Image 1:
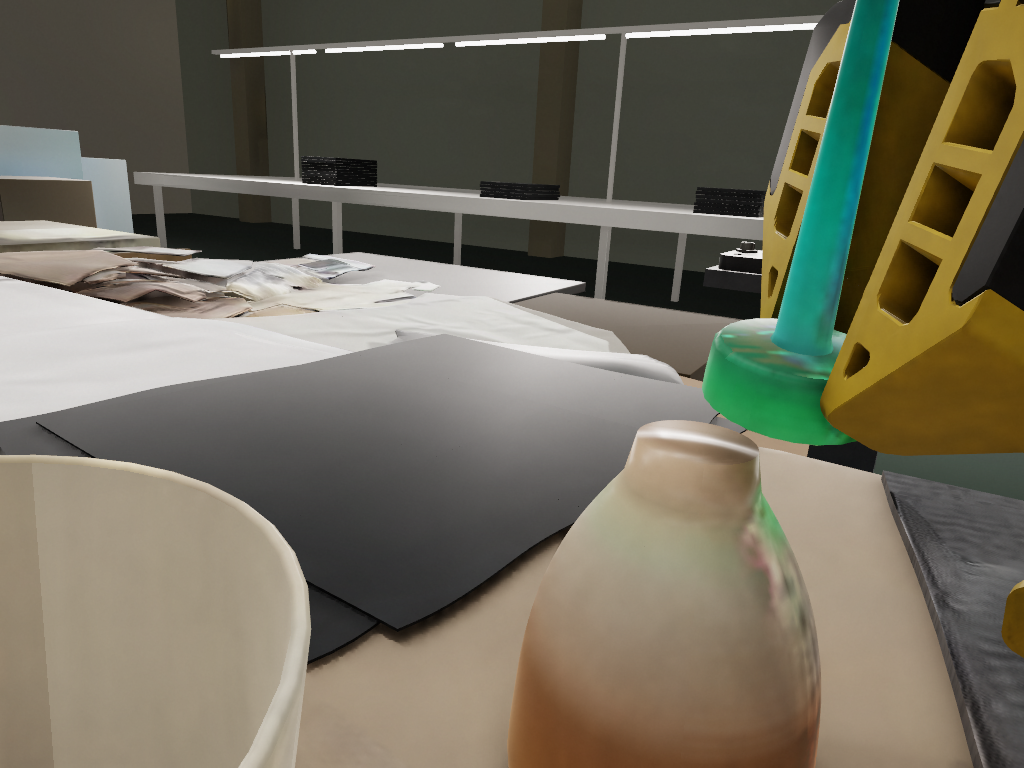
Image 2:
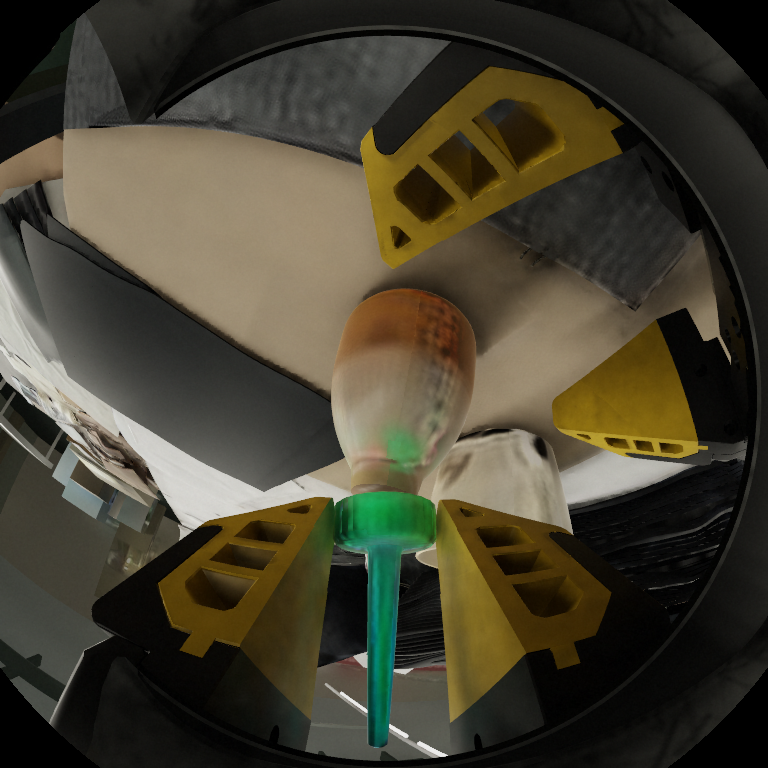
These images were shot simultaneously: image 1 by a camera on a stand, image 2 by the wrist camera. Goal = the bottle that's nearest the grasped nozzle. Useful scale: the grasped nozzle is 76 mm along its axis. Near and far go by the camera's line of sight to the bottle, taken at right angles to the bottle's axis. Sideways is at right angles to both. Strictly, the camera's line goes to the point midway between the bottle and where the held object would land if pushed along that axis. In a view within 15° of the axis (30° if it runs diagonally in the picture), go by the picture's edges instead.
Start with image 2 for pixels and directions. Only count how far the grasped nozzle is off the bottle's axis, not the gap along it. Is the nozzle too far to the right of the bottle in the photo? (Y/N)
Y
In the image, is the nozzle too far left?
No
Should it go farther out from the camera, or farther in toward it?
Farther out from the camera, 15.5 mm.
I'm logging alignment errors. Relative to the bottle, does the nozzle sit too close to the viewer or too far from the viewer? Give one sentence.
It sits too close to the viewer.
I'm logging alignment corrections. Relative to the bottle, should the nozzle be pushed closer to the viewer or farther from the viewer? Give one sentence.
It should be pushed farther from the viewer.
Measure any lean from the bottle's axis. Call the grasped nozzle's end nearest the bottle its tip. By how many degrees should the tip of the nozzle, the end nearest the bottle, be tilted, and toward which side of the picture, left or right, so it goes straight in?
10° to the right
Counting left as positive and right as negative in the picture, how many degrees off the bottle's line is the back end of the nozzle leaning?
-10°
